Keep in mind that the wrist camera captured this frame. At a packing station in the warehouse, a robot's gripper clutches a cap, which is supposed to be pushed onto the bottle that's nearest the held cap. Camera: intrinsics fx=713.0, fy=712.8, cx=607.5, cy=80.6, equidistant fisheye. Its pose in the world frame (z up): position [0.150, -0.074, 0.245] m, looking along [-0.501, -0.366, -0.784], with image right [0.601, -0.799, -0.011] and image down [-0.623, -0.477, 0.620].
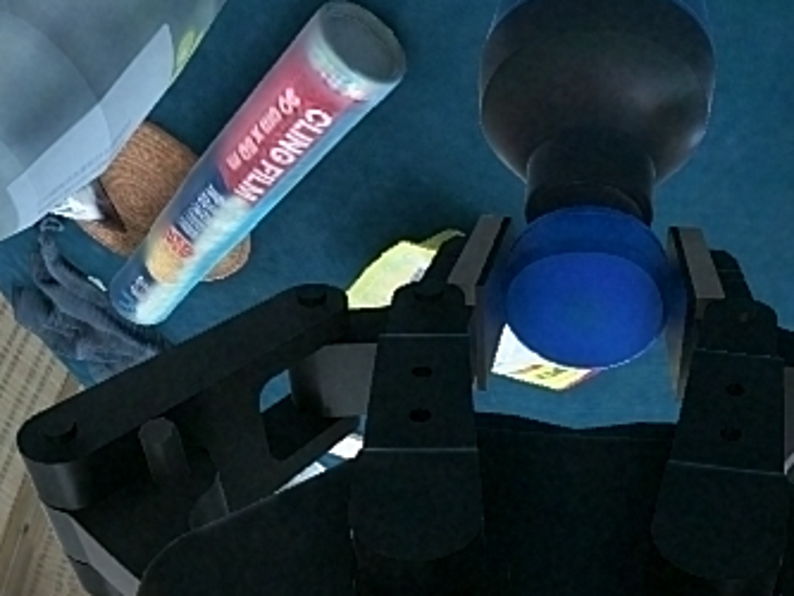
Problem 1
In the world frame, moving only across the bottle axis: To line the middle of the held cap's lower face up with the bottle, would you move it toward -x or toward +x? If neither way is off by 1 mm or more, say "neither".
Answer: +x
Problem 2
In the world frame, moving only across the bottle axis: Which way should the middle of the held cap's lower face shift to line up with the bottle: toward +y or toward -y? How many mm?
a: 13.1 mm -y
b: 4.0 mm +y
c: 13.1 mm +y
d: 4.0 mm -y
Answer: b
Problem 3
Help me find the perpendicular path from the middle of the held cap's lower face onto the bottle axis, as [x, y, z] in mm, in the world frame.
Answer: [5.6, 4.0, 0.0]
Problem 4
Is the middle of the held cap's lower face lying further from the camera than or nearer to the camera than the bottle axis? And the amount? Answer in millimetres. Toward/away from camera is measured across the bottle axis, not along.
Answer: 6.8 mm further
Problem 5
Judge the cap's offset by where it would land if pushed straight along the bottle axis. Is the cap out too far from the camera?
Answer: Yes
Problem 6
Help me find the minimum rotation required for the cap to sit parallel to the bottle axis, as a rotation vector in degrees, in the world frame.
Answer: [12, -18, 0]
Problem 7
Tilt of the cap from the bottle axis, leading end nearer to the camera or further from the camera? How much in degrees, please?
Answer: 22° further
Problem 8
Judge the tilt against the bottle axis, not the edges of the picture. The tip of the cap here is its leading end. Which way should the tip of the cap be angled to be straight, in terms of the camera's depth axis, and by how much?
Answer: Toward the camera, 22°
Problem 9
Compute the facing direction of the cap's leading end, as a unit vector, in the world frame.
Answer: [-0.30, -0.21, -0.93]
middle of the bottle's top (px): [588, 223]
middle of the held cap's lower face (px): [587, 271]
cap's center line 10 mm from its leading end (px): [586, 297]
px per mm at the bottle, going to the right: 4.7
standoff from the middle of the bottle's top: 7.9 mm
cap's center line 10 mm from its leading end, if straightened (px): [586, 310]
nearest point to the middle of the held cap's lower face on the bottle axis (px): [587, 252]
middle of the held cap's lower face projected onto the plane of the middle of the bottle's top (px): [588, 243]
